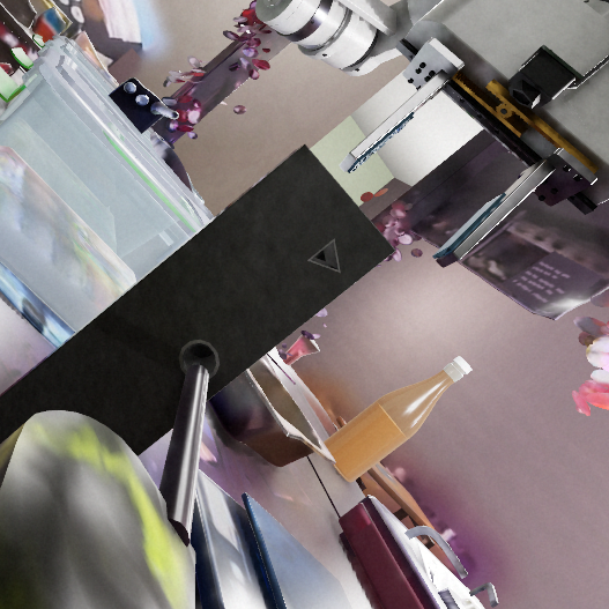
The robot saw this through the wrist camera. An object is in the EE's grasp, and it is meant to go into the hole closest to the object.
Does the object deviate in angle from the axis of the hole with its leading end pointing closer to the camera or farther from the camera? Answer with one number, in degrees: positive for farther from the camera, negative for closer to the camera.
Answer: -2.7
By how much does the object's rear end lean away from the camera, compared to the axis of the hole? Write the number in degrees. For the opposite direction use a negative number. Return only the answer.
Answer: 2.7
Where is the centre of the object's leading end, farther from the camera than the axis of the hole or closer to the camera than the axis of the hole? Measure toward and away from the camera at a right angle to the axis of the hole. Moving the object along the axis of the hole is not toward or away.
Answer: Farther
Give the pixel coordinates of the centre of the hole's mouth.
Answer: (199, 360)
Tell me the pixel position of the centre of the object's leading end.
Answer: (197, 375)
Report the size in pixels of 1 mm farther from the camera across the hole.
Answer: 2.8
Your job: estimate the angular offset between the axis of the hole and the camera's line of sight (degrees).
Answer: 16.5 degrees
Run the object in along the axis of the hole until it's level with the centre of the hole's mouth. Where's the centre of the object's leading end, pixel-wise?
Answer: (197, 374)
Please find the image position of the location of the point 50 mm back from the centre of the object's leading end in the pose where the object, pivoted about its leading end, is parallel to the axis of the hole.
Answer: (188, 435)
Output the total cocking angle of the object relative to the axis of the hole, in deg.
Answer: 2.8 degrees
